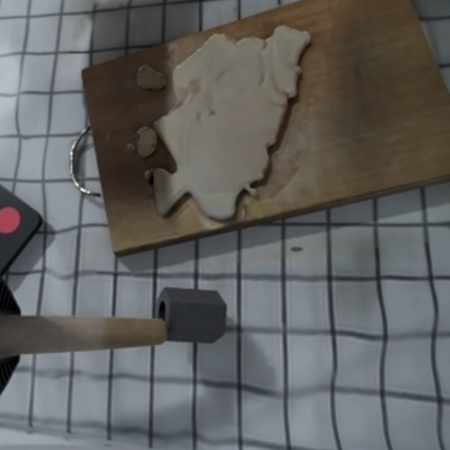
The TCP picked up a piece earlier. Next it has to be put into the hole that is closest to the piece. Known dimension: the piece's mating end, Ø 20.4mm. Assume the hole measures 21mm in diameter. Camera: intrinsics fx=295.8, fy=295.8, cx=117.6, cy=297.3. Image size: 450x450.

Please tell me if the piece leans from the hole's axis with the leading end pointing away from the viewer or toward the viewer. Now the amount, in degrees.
1.6° away

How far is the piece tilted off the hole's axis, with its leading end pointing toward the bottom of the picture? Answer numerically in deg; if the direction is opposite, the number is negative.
-3.9

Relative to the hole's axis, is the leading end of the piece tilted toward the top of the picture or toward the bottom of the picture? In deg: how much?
3.9° up

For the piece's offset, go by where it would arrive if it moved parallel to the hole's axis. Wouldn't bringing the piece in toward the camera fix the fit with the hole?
No

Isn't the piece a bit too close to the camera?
Yes
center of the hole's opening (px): (161, 314)
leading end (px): (164, 331)
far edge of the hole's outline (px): (158, 314)
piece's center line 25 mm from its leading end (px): (130, 332)
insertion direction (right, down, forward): [0.99, 0.06, 0.12]
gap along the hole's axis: 1 mm
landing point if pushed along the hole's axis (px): (166, 331)
